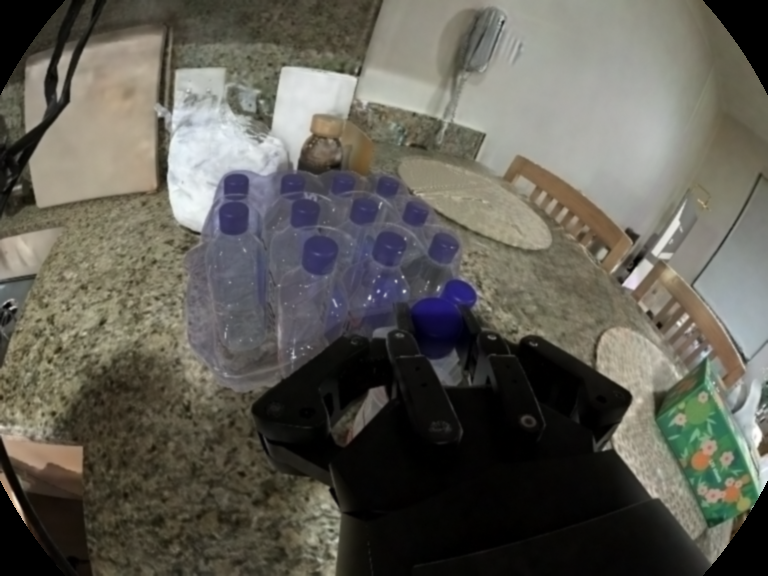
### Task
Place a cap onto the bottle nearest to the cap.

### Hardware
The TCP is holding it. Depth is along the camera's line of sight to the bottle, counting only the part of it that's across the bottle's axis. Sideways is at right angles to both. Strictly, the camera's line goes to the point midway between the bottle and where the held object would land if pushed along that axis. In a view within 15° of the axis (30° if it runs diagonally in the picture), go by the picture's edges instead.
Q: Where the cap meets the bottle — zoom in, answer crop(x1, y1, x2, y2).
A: crop(340, 270, 500, 430)
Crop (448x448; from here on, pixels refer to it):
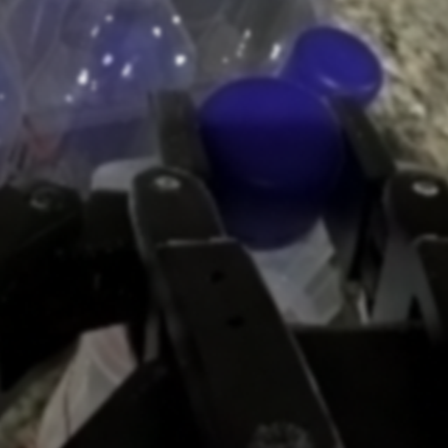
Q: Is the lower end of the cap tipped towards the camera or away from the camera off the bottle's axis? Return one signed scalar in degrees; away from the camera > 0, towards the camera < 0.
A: +10
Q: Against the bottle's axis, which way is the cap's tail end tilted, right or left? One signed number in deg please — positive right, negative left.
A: -9
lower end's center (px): (253, 190)
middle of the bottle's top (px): (294, 282)
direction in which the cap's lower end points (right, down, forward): [-0.05, 0.71, 0.71]
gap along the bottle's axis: 17.5 mm
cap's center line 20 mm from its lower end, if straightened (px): (294, 125)
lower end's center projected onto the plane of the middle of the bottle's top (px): (222, 238)
